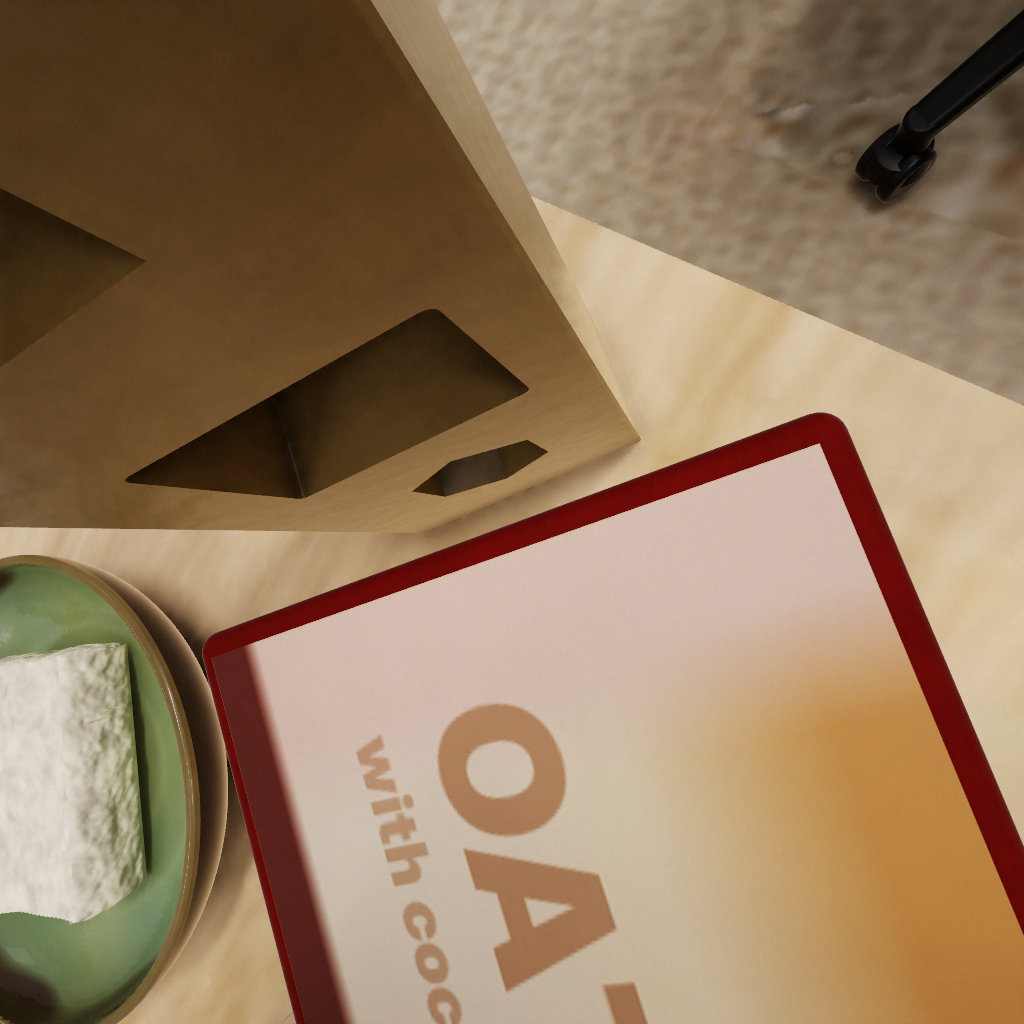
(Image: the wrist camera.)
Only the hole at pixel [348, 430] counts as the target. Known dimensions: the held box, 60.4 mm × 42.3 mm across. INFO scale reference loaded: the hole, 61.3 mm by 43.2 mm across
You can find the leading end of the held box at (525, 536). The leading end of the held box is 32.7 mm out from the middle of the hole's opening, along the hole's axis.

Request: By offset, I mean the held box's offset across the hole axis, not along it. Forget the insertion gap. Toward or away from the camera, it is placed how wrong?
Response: Too much toward the camera

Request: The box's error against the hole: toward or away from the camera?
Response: Toward

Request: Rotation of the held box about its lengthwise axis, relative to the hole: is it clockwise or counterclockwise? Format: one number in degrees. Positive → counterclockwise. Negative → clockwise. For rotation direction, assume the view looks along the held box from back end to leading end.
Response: -1

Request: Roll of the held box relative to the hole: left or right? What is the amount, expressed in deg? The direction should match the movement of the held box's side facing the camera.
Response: right, 1°

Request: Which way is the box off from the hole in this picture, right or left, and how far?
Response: Right, 19.6 mm

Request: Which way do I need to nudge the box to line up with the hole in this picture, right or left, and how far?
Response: Left, 19.6 mm

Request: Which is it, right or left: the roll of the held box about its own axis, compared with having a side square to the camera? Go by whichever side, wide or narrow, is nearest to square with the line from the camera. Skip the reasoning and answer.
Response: left

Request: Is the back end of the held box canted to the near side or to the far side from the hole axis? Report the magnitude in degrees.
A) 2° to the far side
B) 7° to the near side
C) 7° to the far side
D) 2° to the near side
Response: A

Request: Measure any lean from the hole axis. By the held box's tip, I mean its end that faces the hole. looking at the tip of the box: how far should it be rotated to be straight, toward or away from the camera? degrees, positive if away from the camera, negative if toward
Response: +2°

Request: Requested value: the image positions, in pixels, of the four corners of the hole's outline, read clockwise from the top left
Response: (118, 481), (432, 304), (531, 390), (302, 499)

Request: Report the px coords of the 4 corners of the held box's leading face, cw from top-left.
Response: (189, 640), (842, 398), (758, 463), (402, 589)

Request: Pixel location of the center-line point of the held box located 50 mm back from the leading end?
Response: (671, 968)

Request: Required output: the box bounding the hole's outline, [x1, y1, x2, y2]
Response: [118, 304, 531, 499]

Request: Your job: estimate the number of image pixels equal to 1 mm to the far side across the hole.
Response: 2.2

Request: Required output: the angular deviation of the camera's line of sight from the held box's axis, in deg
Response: 86°

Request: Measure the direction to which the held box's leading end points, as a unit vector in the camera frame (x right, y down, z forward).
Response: [-0.32, -0.94, 0.12]

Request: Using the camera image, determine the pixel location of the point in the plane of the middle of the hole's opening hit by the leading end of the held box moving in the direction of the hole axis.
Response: (442, 300)

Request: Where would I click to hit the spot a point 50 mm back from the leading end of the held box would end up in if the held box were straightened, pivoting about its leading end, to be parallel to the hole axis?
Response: (681, 979)
